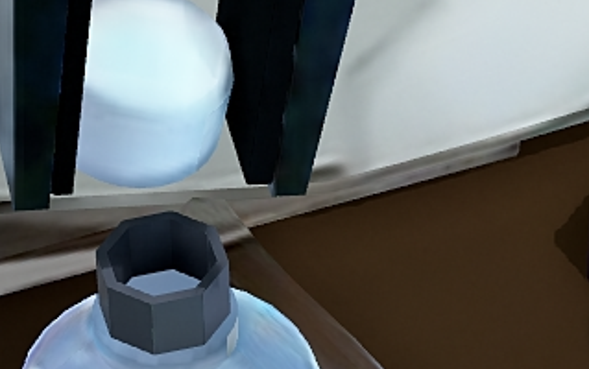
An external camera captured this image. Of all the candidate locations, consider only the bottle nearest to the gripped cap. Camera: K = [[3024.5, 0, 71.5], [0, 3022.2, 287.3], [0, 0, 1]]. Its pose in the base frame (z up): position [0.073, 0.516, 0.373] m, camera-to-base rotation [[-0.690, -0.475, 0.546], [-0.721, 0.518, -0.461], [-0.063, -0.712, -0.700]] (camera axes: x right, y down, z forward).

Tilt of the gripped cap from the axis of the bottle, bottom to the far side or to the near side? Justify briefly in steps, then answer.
If it were straight, the gripped cap would be seen about 49° from end-on
It's seen about 40° from end-on
Its top leans 49 - 40 = 9° to the near side, so its bottom points to the far side
So: far side
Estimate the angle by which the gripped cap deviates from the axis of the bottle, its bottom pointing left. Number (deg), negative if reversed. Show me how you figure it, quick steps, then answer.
Bottom at x=132, y=116
10 mm back along its center line: x=142, y=63
If it were straight, that would be at x=127, y=53
The difference has a component of 14.4 px right
At about 8.43 px/mm, that's 14.4 / 8.43 = 1.7 mm
Its top leans asin(1.7 / 10) = 10° that way, so its bottom points left
So: 10
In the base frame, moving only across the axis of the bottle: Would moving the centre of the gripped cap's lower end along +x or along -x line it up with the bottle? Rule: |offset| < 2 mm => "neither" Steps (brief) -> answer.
Move right ≈ 2.6 mm, along [-0.67, -0.74, 0.00]
Move to the far side ≈ 2.9 mm, along [0.74, -0.67, 0.00]
x: 2.6 × -0.67 + 2.9 × 0.74 = 0.4 mm
So: neither
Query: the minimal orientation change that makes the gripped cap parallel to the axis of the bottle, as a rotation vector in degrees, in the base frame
[-1, 14, 0]
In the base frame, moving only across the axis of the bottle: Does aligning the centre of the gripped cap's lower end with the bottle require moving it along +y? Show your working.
Move right ≈ 2.6 mm, along [-0.67, -0.74, 0.00]
Move to the far side ≈ 2.9 mm, along [0.74, -0.67, 0.00]
y: 2.6 × -0.74 + 2.9 × -0.67 = -3.9 mm
So: no
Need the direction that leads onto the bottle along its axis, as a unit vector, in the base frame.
[0.00, 0.00, -1.00]
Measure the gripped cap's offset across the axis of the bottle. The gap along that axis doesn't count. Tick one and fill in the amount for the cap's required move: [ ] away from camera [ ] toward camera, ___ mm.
Away from camera, 2.9 mm
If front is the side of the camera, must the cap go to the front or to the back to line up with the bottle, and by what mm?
To the back, 2.9 mm.
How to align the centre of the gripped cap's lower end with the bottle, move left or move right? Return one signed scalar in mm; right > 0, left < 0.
2.6
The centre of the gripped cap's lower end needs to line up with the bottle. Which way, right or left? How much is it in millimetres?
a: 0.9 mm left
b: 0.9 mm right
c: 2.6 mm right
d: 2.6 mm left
c
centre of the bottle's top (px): x=161, y=256
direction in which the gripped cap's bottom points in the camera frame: [-0.11, 0.58, 0.80]
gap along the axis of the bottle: 26.5 mm
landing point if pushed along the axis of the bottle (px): x=142, y=273
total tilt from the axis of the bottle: 14 deg
